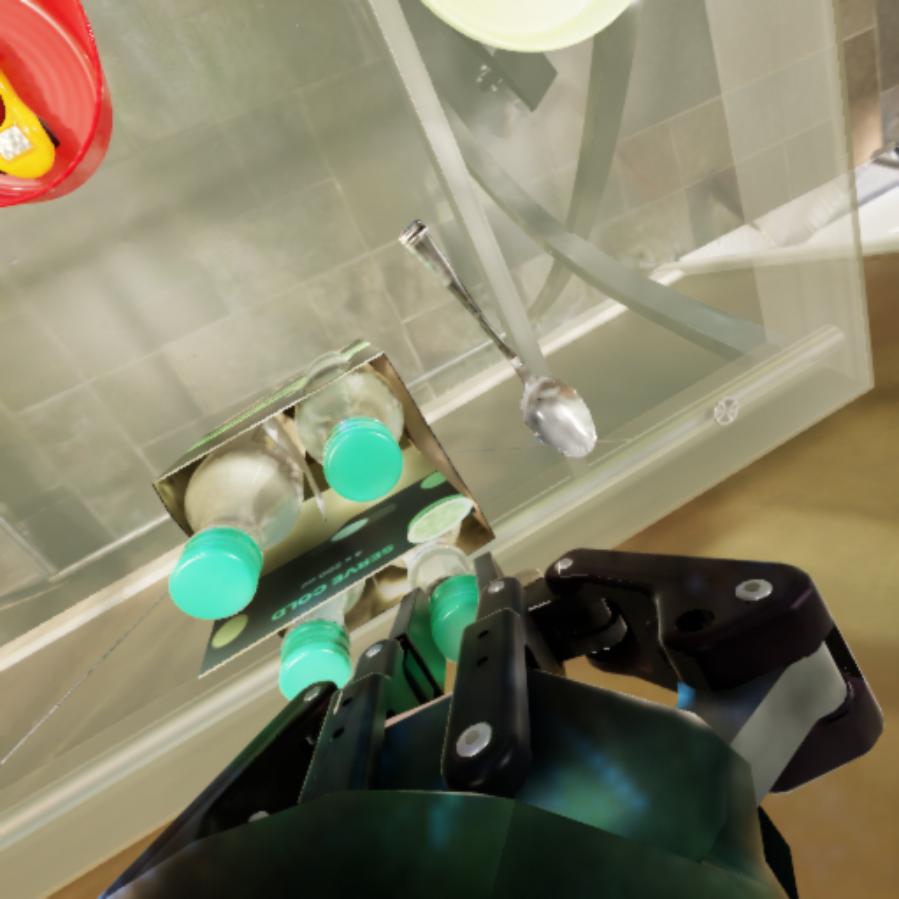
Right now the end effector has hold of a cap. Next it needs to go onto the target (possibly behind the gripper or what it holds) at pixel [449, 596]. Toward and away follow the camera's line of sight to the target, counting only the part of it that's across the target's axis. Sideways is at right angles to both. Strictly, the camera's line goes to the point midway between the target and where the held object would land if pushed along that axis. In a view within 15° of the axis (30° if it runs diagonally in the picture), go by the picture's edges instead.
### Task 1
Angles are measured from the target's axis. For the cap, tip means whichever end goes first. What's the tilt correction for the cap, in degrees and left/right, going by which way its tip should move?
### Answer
9° left

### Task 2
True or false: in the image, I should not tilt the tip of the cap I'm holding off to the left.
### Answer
False

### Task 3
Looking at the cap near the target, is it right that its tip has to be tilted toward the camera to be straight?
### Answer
Yes

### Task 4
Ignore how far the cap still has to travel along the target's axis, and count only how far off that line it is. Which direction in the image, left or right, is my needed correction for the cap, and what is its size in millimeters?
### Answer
Left, 3.4 mm

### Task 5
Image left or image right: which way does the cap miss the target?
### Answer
Image right

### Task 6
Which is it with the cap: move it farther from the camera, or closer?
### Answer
Move it closer to the camera, 2.1 mm.
